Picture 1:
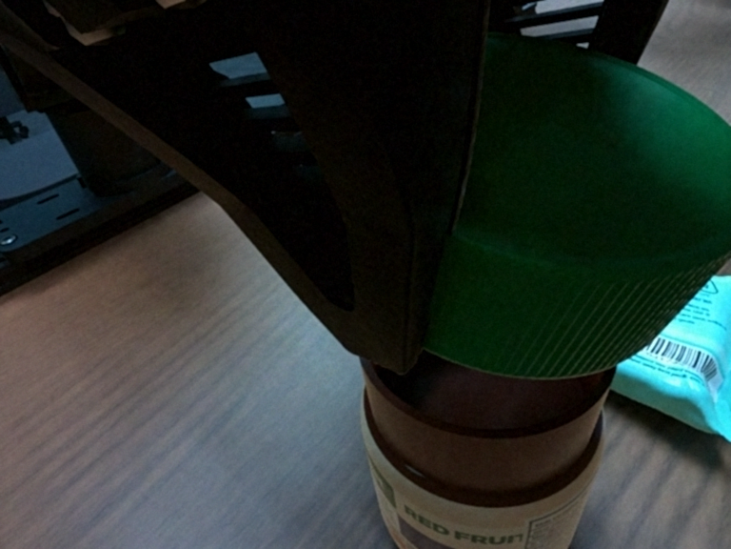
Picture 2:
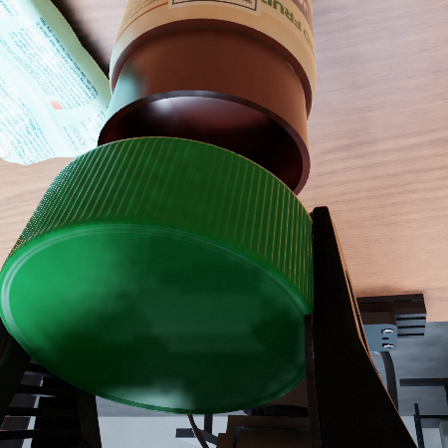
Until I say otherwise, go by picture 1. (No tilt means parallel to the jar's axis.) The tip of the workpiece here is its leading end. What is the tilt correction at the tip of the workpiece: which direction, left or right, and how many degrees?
Right, 13°

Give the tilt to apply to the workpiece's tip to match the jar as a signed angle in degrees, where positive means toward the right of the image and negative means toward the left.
+13°

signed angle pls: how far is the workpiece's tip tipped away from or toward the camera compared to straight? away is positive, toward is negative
+8°

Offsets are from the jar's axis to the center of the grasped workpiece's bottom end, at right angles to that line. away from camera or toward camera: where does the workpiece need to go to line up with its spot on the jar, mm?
toward camera, 2.5 mm

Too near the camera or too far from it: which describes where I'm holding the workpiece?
Too far from it.

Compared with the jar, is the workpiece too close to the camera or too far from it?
Too far

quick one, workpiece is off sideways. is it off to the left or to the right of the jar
to the right
